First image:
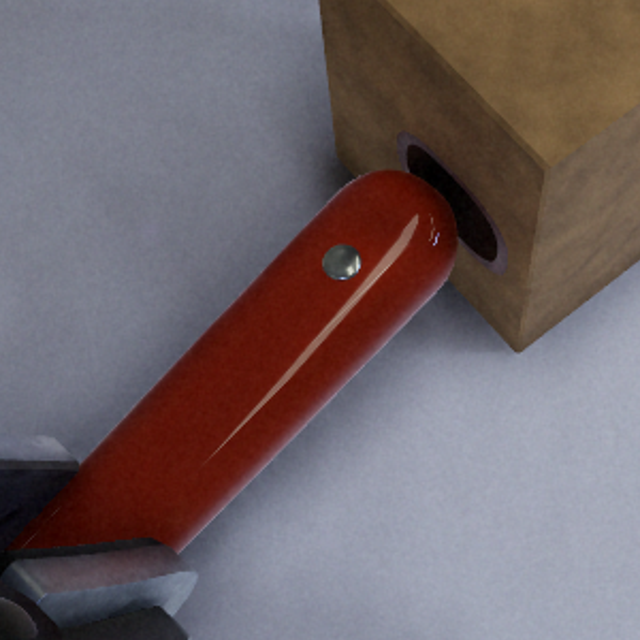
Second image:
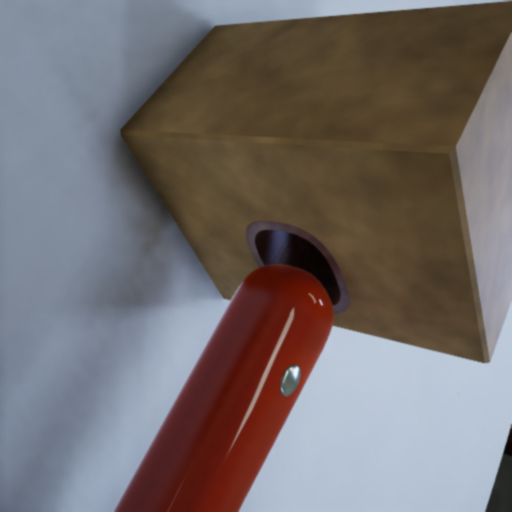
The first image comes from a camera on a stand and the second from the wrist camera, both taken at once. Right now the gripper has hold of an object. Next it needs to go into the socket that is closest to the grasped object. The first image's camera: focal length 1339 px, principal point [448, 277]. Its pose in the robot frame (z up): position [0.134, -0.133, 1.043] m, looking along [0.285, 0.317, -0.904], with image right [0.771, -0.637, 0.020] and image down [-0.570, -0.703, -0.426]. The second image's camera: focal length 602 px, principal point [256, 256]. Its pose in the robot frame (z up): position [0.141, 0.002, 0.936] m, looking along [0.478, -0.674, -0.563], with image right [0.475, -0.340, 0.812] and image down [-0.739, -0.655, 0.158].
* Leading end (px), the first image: [434, 192]
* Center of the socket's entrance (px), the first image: [451, 203]
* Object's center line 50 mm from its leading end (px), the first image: [161, 476]
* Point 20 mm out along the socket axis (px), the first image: [331, 289]
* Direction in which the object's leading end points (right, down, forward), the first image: [0.66, -0.71, 0.26]
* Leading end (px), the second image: [305, 274]
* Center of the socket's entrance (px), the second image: [297, 269]
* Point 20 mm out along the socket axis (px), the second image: [238, 369]
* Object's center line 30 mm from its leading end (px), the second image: [211, 446]
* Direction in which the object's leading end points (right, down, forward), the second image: [0.48, -0.82, 0.32]
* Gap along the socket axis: 0.0017 m
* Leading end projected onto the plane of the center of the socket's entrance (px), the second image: [310, 267]
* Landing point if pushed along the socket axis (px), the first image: [444, 185]
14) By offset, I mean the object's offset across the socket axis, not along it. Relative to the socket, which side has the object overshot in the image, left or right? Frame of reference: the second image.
Right
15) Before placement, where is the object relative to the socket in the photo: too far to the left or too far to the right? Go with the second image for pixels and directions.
It's too far to the right.
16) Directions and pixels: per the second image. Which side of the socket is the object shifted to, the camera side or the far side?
The camera side, 2.8 mm.
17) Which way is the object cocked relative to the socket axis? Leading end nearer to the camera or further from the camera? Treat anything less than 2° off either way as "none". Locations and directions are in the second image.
Nearer
